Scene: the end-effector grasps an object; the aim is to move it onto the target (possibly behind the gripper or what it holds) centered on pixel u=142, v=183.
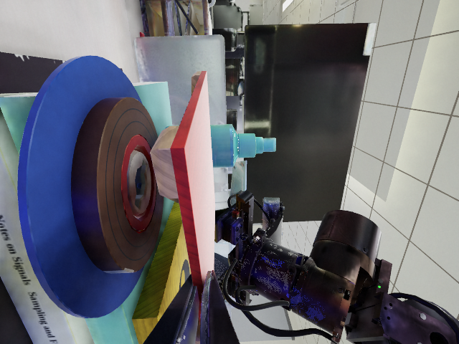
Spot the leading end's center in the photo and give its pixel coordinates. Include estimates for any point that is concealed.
(193, 194)

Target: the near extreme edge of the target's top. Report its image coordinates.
(97, 181)

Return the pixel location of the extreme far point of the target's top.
(164, 184)

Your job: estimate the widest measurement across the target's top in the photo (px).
174 px

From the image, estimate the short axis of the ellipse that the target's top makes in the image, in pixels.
66 px

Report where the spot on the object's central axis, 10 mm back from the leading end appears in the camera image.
(209, 193)

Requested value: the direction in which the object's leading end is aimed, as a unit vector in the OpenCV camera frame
[-1.00, 0.03, -0.02]

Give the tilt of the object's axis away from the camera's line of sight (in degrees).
82.4°

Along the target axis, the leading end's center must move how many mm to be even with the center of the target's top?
26.4 mm

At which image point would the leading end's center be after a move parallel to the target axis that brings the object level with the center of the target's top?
(153, 195)

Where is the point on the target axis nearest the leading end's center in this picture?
(189, 181)

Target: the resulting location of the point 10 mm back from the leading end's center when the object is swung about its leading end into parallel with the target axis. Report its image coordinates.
(209, 193)

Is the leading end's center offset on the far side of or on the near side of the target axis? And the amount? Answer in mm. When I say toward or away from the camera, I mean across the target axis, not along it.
far side, 18.7 mm

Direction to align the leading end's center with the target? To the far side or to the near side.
near side

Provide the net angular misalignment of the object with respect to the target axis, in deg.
0.1°
